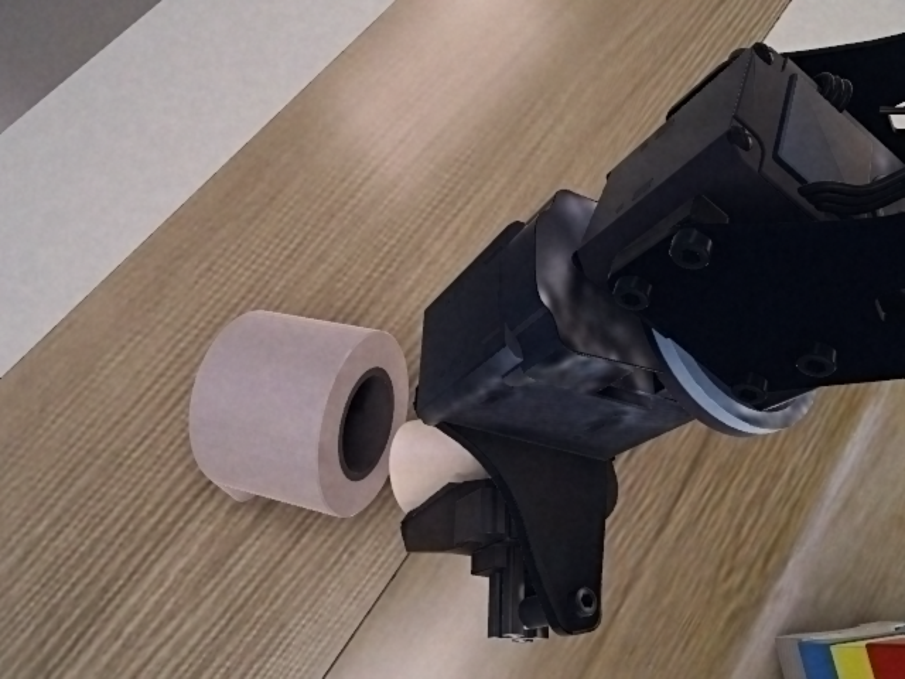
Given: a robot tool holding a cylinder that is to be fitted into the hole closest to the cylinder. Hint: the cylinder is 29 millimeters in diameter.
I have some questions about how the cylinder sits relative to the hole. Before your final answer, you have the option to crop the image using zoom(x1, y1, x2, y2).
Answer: zoom(290, 330, 590, 630)
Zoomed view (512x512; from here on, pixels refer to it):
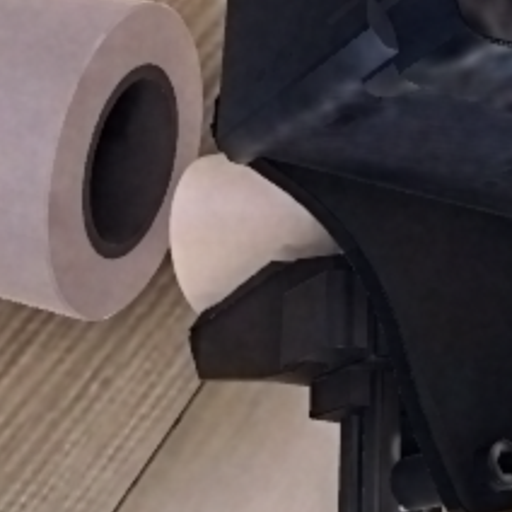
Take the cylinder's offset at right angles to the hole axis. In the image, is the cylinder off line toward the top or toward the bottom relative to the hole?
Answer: Toward the bottom
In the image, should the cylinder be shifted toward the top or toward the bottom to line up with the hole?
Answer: Toward the top
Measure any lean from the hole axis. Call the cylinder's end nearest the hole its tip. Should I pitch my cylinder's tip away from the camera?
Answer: No.
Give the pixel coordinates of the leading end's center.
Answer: (215, 239)
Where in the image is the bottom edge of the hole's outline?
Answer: (112, 245)
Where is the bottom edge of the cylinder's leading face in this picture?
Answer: (216, 325)
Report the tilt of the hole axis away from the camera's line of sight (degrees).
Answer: 64°
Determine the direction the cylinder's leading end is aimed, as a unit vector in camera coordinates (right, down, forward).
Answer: [-0.86, 0.17, 0.47]
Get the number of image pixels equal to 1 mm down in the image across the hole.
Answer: 5.7
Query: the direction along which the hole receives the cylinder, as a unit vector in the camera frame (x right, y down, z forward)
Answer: [-0.92, -0.16, 0.36]
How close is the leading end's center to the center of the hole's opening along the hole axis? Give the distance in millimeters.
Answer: 17.8 mm
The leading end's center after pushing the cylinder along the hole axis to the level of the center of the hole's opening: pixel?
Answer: (124, 217)
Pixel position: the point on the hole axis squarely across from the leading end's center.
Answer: (224, 181)
